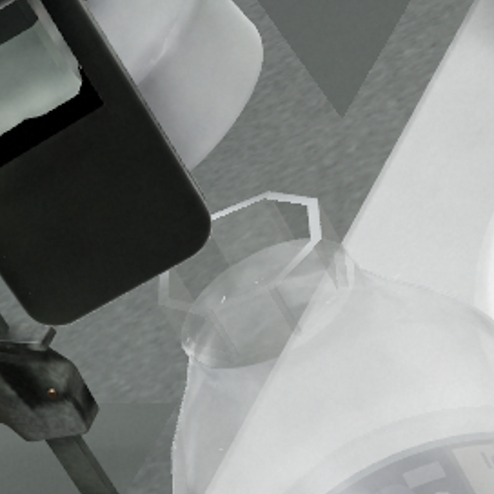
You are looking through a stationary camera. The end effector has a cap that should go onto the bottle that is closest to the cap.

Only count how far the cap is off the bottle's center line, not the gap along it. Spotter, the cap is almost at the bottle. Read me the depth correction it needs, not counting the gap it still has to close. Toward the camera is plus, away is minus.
-16 mm
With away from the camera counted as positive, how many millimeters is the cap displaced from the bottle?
-16 mm
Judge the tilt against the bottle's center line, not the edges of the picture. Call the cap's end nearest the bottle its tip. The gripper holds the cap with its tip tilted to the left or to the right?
The tip is tilted to the right.
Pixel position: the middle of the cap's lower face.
(161, 123)
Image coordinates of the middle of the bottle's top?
(237, 252)
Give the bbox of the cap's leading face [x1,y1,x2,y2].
[62, 24, 267, 226]
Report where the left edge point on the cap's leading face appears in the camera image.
(64, 210)
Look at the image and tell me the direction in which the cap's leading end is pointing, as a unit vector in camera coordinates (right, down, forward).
[0.69, 0.60, 0.41]
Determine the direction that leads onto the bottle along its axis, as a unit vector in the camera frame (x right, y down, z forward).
[0.51, 0.73, 0.46]
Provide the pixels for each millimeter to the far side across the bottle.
4.0
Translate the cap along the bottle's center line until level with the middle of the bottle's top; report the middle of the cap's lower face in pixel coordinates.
(271, 310)
